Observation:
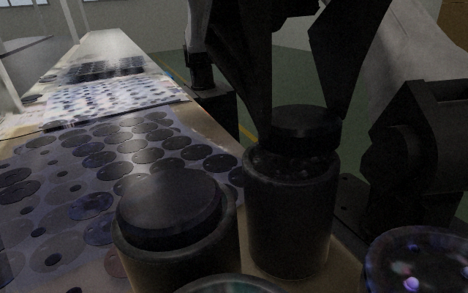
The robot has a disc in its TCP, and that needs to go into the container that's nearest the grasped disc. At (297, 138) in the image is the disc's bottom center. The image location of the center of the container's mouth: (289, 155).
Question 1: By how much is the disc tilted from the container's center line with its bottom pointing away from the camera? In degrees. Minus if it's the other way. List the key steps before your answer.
Bottom at (297, 138)
10 mm back along its center line: (298, 125)
If it were straight, that would be at (298, 125)
The difference has a component of 0.2 px away from the camera
At about 0.57 px/mm, that's 0.2 / 0.57 = 0.4 mm
Its back end leans asin(0.4 / 10) = 2° that way, so its bottom points towards the camera
Answer: -2

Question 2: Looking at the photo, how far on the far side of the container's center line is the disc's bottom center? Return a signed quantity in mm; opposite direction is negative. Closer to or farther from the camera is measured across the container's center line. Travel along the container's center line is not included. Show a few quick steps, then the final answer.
Bottom at (297, 138), container at (289, 155)
Gap along the axis ≈ 13.1 mm
Pushed straight in, it lands at (297, 153)
Its miss has a component of 2.3 px away from the camera
Scale that way ≈ 0.67 px/mm
Offset = 2.3 / 0.67 = 3.4 mm
Answer: +3.4

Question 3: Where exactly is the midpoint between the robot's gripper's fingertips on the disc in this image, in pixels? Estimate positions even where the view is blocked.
(305, 128)

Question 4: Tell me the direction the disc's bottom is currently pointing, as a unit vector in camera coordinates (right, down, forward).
[0.07, 0.89, 0.45]
